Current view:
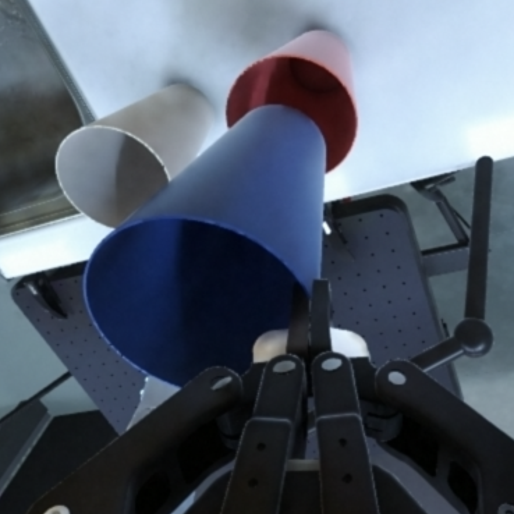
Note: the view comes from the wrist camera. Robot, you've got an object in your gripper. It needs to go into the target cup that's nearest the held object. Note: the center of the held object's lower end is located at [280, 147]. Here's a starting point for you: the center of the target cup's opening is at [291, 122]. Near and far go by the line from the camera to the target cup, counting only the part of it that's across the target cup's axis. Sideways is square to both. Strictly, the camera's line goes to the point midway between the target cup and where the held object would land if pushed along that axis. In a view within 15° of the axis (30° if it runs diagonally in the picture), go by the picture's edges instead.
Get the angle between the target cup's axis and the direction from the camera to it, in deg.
24
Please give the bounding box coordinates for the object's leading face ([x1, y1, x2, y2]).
[235, 103, 325, 187]
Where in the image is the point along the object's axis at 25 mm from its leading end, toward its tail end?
[271, 165]
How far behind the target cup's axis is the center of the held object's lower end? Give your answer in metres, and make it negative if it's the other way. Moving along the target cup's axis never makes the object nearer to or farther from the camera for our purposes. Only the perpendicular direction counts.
+0.0082
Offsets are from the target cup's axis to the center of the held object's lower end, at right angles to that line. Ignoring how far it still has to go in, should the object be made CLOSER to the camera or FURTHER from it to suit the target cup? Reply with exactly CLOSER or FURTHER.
CLOSER
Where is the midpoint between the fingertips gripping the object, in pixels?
[315, 304]
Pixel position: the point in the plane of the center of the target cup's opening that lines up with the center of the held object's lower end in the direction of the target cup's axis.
[287, 132]
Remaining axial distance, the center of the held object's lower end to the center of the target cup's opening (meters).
0.0261 m
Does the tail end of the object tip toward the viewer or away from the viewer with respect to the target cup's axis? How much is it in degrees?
0°
